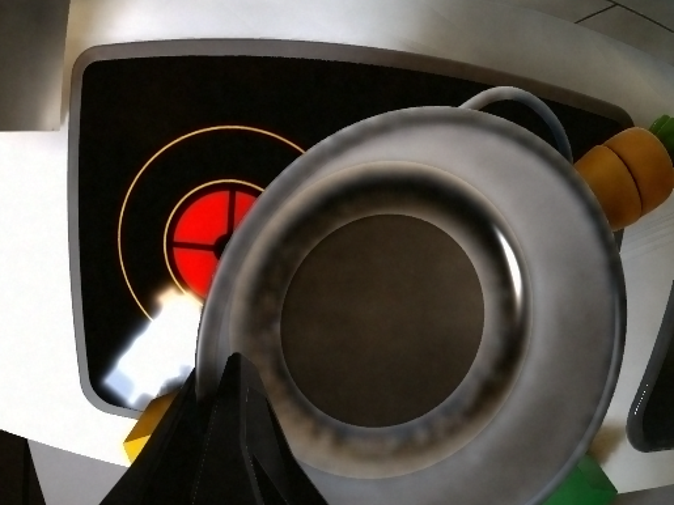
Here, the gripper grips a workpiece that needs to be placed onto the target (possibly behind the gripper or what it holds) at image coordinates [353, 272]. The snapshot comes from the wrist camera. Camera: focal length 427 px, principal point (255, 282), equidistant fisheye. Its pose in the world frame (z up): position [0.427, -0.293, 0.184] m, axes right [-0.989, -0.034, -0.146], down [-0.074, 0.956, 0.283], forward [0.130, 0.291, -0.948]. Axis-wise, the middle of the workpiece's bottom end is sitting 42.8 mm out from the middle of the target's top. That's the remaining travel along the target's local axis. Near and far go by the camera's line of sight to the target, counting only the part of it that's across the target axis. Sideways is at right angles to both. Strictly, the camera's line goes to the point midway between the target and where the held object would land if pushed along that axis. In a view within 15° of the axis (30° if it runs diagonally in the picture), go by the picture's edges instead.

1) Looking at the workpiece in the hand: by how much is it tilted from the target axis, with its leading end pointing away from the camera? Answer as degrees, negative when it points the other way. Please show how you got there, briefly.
Leading end at (390, 325)
50 mm back along its center line: (456, 368)
If it were straight, that would be at (418, 403)
The difference has a component of 17.3 px towards the camera
At about 3.42 px/mm, that's 17.3 / 3.42 = 5.1 mm
Its tail end leans asin(5.1 / 50) = 6° that way, so its leading end points away from the camera
Answer: 6
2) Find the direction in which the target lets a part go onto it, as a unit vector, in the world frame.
[0.00, 0.00, -1.00]
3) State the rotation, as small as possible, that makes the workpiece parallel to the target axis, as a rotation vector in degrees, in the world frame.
[-11, 9, 0]
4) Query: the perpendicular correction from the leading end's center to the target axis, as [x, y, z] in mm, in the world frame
[10.3, -6.7, 0.0]
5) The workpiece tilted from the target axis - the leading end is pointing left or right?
Left
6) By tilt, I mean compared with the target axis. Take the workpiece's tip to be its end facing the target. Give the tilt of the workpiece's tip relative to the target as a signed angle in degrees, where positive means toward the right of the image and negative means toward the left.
-13°
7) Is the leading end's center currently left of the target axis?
No
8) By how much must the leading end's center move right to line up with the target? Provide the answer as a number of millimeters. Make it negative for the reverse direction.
-6.6
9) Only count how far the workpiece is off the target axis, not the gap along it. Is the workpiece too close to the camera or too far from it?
Too far
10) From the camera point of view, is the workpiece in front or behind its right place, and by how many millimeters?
Behind, 10.4 mm
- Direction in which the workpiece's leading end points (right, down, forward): [-0.02, -0.11, 0.99]
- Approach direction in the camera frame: [0.15, -0.28, 0.95]
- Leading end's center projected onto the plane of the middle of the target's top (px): (375, 289)
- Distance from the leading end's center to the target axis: 12.3 mm
